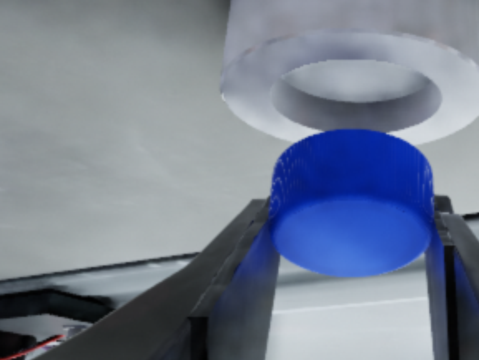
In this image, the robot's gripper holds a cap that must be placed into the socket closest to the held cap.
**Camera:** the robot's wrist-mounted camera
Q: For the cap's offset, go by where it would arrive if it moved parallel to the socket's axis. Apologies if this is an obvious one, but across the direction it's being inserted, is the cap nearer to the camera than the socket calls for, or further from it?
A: further
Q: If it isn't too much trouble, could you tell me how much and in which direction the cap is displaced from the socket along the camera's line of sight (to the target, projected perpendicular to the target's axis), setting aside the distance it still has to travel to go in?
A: 2.6 mm away from the camera
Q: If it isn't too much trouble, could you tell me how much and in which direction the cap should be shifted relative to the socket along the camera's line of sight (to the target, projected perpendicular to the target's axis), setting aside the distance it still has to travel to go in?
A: 2.6 mm toward the camera
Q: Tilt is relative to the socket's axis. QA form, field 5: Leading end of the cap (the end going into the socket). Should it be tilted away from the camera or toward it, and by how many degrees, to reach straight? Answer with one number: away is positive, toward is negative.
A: -16°
